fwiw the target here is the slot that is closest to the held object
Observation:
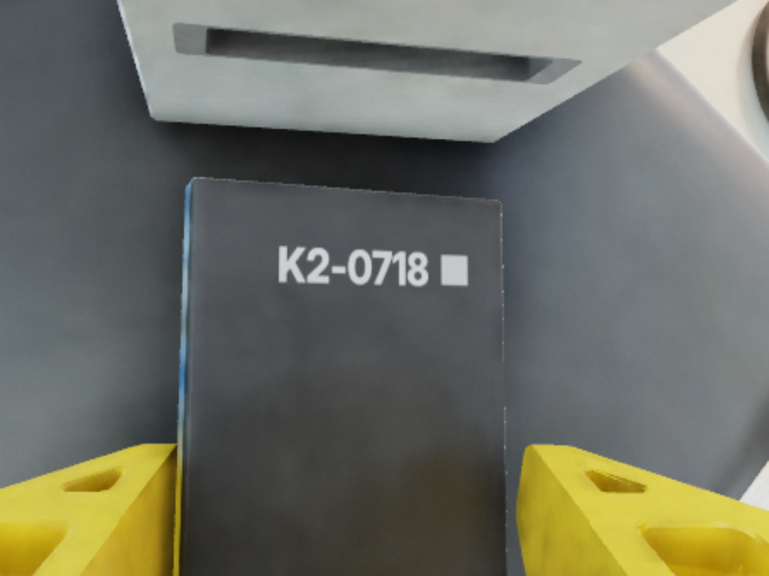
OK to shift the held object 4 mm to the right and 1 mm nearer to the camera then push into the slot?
Not yet. Turn the held object 9 deg anticlockwise, as seen from its back end. Then make that move, and slide it straight in.

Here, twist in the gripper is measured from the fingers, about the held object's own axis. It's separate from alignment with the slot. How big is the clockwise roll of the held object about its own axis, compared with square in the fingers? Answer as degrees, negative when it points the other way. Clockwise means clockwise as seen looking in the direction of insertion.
21
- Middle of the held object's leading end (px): [352, 192]
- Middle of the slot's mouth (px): [381, 56]
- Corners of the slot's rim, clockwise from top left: [204, 27], [556, 60], [526, 81], [204, 53]
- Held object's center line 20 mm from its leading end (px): [351, 339]
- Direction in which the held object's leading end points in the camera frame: [0.01, -0.99, 0.11]
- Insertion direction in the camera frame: [0.01, -1.00, 0.09]
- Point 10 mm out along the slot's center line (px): [380, 128]

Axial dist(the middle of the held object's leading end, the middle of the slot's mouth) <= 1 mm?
No
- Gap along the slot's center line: 19 mm
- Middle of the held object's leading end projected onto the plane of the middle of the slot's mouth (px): [354, 60]
